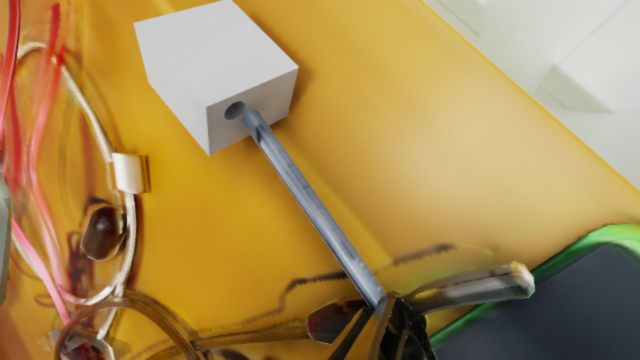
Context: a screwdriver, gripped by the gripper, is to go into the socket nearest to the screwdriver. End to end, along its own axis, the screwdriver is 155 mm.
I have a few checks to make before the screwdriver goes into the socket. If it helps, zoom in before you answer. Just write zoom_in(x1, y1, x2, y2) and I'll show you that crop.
zoom_in(210, 80, 330, 200)
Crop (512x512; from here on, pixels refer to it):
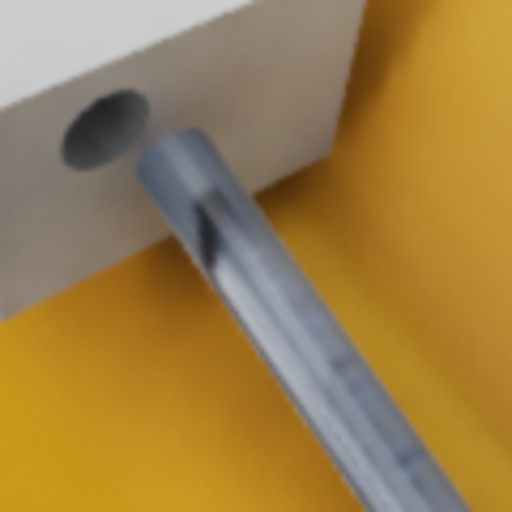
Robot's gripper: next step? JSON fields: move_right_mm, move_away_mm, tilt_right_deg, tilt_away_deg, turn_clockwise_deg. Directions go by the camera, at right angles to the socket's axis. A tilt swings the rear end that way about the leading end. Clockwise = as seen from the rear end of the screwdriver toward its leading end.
{"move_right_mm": -2.7, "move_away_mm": -5.9, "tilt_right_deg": 6, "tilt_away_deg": -2, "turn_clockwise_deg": 0}
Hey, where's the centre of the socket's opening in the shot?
(106, 130)
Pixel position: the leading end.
(171, 155)
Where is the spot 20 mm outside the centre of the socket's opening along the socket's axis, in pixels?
(255, 298)
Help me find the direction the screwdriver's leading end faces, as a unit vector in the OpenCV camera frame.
[-0.57, -0.79, 0.21]
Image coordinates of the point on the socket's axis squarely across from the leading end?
(122, 149)
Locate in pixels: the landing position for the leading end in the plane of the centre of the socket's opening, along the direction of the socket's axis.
(155, 138)
